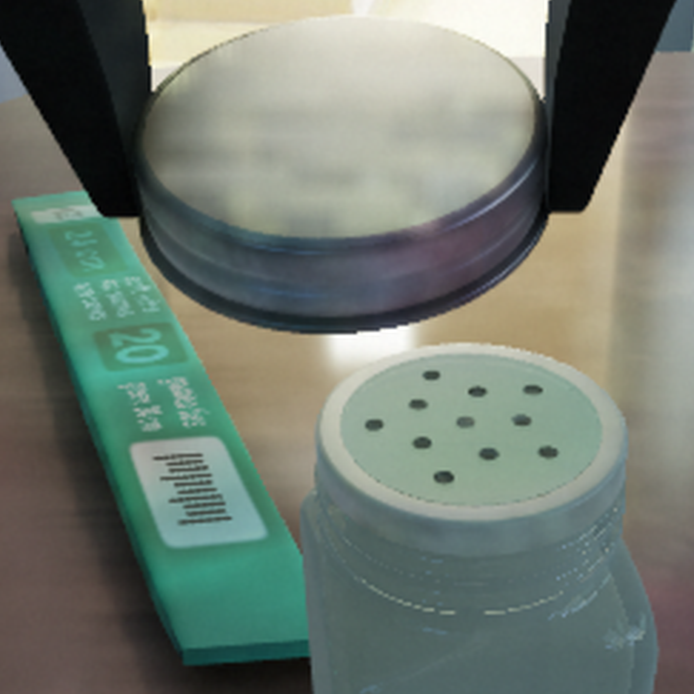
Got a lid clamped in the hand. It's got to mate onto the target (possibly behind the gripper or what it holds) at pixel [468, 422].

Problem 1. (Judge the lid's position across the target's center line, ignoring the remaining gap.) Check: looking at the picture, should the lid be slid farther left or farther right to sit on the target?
Farther right
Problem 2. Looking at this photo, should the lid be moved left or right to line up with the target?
It should be moved right.
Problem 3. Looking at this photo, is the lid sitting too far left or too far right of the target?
It's sitting too far left.
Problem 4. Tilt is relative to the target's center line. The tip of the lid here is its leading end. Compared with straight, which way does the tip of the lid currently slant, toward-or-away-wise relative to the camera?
Away from the camera
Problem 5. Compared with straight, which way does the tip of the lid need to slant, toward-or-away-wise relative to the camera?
Toward the camera
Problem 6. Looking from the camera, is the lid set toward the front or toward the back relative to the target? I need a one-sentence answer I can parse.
It is set toward the front.
